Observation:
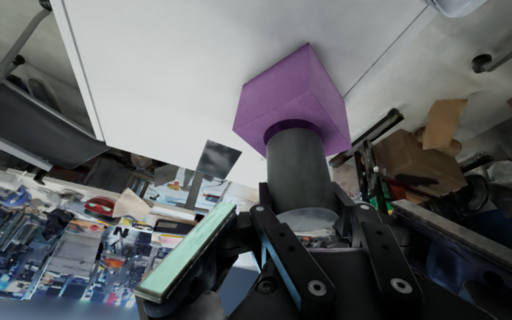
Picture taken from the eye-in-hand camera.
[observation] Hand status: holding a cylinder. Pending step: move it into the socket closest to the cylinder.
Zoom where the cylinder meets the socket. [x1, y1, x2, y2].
[200, 60, 380, 240]
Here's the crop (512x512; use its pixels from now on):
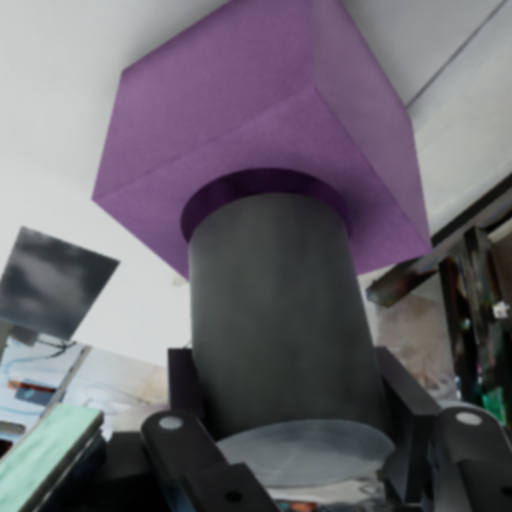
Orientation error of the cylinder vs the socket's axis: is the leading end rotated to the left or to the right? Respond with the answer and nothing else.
left
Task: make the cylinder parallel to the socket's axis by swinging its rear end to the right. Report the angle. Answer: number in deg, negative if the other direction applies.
-7
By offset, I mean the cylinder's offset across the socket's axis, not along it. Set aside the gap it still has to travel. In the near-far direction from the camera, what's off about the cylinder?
It's too far from the camera.
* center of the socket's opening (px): [265, 229]
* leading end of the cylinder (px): [266, 244]
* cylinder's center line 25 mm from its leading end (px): [276, 319]
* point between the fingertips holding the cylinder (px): [274, 378]
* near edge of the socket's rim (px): [266, 166]
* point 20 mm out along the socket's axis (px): [263, 287]
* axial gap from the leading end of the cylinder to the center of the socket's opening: 3.4 mm
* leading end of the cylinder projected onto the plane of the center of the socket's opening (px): [266, 235]
